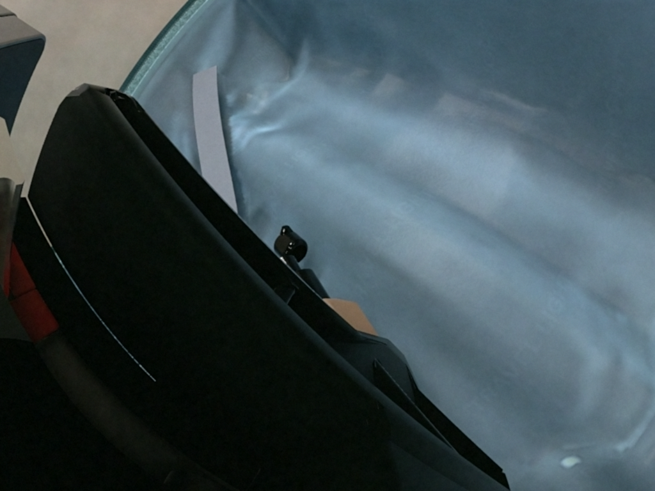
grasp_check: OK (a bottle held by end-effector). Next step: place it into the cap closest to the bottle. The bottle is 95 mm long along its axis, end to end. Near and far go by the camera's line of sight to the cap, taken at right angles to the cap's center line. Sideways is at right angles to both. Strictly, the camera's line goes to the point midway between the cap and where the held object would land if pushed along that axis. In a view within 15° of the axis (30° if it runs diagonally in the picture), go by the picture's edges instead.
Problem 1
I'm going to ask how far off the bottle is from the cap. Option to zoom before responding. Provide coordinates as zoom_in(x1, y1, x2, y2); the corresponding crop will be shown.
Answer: zoom_in(210, 190, 330, 310)
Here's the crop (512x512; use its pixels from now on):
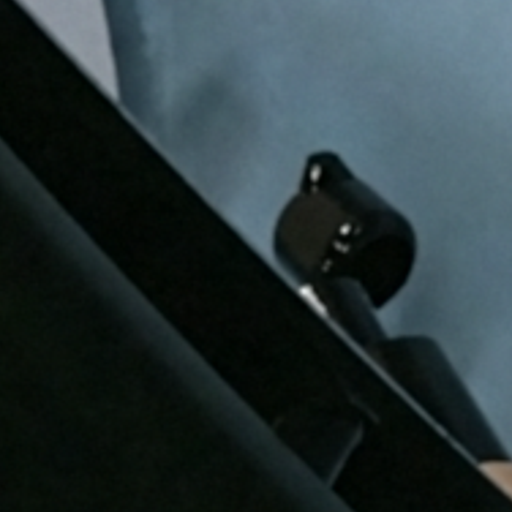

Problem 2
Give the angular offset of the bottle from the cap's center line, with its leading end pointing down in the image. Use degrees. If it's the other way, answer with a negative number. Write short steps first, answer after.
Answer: Leading end at (313, 310)
10 mm back along its center line: (357, 385)
If it were straight, that would be at (367, 365)
The difference has a component of 22.4 px down in the image
At about 9.68 px/mm, that's 22.4 / 9.68 = 2.3 mm
Its rear end leans asin(2.3 / 10) = 13° that way, so its leading end points up in the image
=> -13

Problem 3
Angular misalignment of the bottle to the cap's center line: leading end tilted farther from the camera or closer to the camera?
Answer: Closer

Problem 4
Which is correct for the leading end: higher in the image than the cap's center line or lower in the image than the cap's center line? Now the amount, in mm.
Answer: 7.6 mm lower

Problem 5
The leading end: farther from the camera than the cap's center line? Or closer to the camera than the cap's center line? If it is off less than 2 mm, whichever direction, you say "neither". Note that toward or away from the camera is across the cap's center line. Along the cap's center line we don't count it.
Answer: Closer

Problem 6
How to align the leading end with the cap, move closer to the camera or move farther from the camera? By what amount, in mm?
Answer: 9.3 mm farther

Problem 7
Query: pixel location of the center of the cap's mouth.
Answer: (375, 275)

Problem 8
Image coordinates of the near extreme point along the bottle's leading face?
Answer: (292, 295)

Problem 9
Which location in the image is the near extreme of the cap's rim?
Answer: (354, 253)

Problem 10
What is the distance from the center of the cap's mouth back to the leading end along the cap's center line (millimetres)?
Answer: 4.5

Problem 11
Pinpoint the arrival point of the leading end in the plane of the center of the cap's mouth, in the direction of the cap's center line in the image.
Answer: (290, 287)
